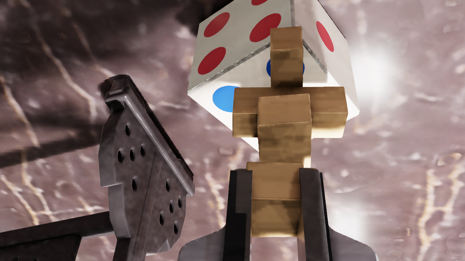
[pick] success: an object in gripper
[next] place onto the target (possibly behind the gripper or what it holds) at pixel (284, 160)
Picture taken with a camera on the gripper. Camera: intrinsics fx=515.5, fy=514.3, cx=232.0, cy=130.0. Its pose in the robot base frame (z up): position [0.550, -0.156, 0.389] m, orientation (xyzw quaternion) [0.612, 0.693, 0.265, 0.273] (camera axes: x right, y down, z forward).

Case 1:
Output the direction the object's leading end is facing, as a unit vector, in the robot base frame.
[0.00, -0.01, -1.00]
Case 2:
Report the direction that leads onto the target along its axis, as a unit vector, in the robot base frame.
[0.00, 0.00, -1.00]
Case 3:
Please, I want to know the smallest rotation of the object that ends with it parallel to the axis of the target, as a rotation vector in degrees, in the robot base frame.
[1, 0, 0]
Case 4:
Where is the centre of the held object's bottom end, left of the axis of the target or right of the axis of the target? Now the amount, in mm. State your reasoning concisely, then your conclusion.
Leading end at (275, 181), target at (284, 160)
Gap along the axis ≈ 13.6 mm
Pushed straight on, it lands at (275, 150)
Its miss has a component of 9.1 px left
Scale that way ≈ 2.91 px/mm
Offset = 9.1 / 2.91 = 3.1 mm
Answer: left, 3.1 mm
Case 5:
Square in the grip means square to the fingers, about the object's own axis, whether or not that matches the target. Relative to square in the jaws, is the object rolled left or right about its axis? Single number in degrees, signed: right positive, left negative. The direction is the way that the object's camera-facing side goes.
-3
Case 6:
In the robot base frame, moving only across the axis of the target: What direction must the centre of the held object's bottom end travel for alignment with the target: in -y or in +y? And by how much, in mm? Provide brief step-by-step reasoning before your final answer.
Move right ≈ 3.1 mm, along [-0.18, 0.98, 0.00]
Move away from the camera ≈ 5.4 mm, along [0.98, 0.18, 0.00]
y: 3.1 × 0.98 + 5.4 × 0.18 = 4.0 mm
Answer: +y, 4.0 mm
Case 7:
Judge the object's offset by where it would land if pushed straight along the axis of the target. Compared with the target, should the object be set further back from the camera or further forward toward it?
Further back
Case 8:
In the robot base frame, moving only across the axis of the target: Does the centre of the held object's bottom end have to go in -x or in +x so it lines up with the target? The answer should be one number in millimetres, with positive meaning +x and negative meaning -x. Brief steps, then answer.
Move right ≈ 3.1 mm, along [-0.18, 0.98, 0.00]
Move away from the camera ≈ 5.4 mm, along [0.98, 0.18, 0.00]
x: 3.1 × -0.18 + 5.4 × 0.98 = 4.7 mm
Answer: 4.7
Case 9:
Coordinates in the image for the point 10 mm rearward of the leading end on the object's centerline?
(276, 206)
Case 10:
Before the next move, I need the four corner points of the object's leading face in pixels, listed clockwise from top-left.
(246, 161), (303, 159), (302, 199), (250, 200)
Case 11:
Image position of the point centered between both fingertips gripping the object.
(274, 190)
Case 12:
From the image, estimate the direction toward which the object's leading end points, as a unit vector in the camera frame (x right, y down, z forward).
[0.04, -0.71, 0.71]
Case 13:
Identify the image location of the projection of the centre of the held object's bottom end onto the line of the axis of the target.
(285, 191)
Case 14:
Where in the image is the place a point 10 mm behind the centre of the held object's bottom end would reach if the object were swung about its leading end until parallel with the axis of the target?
(275, 206)
